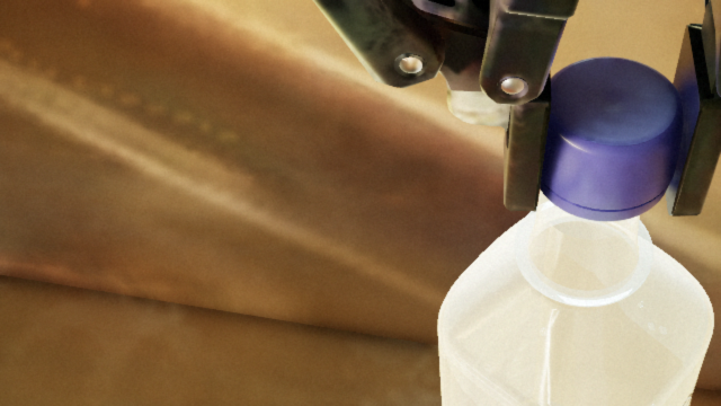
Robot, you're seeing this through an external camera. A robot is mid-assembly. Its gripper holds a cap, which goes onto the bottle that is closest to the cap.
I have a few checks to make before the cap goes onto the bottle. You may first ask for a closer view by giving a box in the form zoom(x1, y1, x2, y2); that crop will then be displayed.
zoom(440, 20, 710, 290)
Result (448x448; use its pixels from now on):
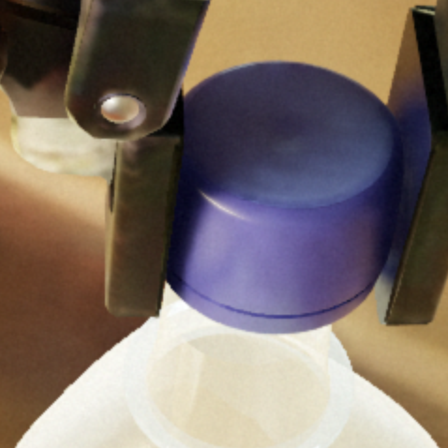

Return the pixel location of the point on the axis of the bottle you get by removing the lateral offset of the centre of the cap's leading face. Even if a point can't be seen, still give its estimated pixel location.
(255, 236)

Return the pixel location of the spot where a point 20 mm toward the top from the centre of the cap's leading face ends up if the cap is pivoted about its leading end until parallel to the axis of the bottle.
(280, 144)

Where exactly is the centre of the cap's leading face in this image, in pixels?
(265, 252)

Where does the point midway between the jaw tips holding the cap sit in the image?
(262, 266)

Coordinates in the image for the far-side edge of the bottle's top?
(256, 236)

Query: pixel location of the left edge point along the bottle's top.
(163, 287)

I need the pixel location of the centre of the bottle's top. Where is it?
(247, 298)

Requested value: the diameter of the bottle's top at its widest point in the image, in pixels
170 px

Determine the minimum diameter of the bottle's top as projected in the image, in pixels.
126 px

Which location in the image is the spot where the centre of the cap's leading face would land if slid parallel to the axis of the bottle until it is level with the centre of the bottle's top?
(257, 314)

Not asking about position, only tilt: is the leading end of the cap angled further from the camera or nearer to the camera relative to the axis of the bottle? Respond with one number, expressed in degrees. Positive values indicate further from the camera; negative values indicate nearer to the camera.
-1

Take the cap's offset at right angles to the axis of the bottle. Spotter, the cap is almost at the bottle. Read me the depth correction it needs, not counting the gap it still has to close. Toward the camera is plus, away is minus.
-3 mm
